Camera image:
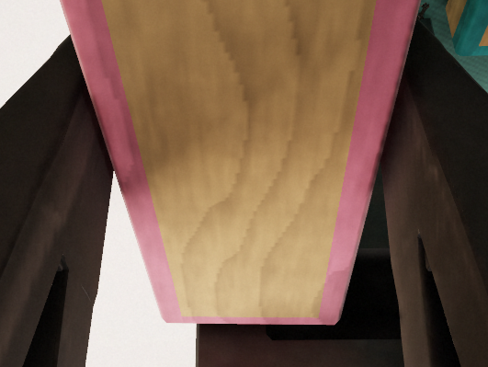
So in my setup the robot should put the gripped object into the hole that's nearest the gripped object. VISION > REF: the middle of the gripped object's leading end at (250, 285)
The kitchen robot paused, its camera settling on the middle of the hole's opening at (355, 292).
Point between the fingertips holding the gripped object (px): (245, 85)
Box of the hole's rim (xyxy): [263, 247, 454, 340]
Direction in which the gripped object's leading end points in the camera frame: [0.05, 0.54, 0.84]
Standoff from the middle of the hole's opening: 5 mm
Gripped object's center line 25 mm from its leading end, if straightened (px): (251, 220)
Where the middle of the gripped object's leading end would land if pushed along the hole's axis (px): (250, 295)
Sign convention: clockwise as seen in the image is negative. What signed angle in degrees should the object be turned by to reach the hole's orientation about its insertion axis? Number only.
2
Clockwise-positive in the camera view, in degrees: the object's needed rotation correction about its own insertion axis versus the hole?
-2°
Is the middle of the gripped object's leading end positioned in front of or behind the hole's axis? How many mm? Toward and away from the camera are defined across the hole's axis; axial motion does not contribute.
In front, 5 mm
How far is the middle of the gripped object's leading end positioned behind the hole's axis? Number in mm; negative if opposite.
-5
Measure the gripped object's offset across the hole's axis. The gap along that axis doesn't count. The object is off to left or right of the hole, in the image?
Left
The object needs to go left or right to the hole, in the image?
Right
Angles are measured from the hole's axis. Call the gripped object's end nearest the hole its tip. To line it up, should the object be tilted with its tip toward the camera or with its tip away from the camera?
Tilt it 3° with its tip away from the camera.
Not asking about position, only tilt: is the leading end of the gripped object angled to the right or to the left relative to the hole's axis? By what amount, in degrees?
Right, 2 deg
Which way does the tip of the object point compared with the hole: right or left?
Right
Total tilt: 3 deg
